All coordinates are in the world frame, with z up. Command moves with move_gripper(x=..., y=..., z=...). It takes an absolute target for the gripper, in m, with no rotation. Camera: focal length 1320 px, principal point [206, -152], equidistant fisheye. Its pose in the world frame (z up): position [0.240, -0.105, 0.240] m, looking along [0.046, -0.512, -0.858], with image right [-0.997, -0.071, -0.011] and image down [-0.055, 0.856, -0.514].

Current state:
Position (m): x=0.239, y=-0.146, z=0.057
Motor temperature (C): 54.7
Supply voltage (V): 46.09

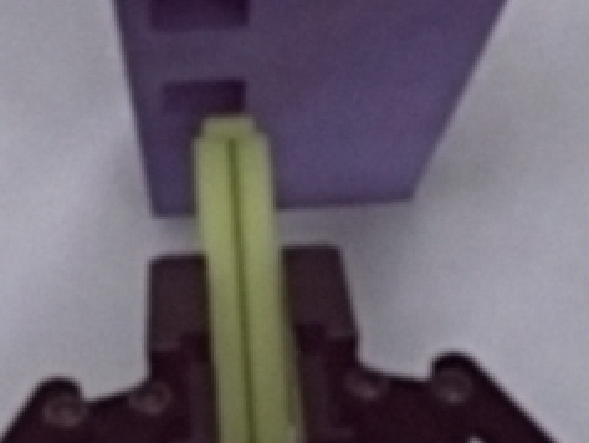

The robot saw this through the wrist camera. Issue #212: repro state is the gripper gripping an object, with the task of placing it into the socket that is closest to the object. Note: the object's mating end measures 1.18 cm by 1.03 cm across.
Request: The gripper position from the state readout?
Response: x=0.239, y=-0.146, z=0.057
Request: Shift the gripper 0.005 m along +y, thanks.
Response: move_gripper(x=0.239, y=-0.141, z=0.057)
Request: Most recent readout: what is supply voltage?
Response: 46.09 V
